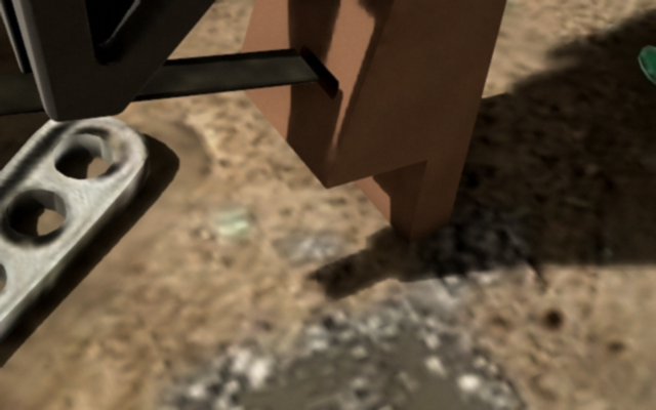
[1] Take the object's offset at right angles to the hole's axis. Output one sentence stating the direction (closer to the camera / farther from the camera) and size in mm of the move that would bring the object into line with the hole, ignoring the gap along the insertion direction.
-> Move it 6 mm farther from the camera.
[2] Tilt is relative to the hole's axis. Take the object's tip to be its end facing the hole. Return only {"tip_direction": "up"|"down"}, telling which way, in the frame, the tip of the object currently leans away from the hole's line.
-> {"tip_direction": "down"}
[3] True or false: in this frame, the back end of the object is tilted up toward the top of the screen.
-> True
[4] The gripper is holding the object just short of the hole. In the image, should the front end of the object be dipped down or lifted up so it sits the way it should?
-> up
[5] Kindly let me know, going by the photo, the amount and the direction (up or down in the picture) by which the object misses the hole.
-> Up, 2 mm
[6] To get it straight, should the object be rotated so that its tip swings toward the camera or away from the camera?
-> Away from the camera
